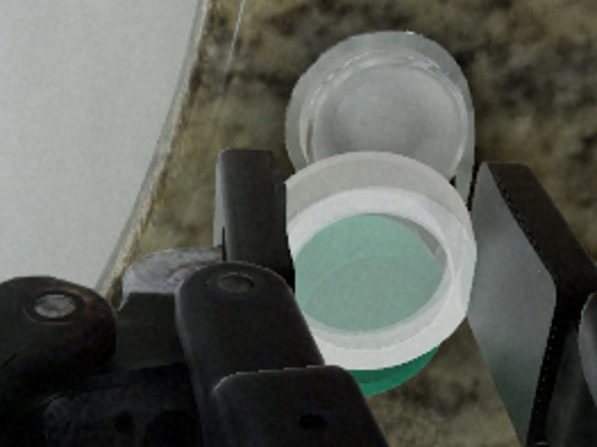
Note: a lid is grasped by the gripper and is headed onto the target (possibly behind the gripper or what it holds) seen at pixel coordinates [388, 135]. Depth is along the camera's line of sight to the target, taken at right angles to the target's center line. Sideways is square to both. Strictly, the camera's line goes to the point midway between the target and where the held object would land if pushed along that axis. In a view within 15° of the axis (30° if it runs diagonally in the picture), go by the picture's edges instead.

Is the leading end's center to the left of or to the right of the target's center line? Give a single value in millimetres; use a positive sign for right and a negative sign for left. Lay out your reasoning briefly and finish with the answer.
Leading end at (360, 249), target at (388, 135)
Gap along the axis ≈ 28.7 mm
Pushed straight on, it lands at (320, 173)
Its miss has a component of 77.5 px left
Scale that way ≈ 6.19 px/mm
Offset = 77.5 / 6.19 = 12.5 mm
=> -12.5
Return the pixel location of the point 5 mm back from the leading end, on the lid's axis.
(365, 268)
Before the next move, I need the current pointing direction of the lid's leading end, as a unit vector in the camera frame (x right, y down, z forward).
[0.01, -0.46, 0.89]
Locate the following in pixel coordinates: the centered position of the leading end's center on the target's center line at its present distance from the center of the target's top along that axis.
(439, 207)
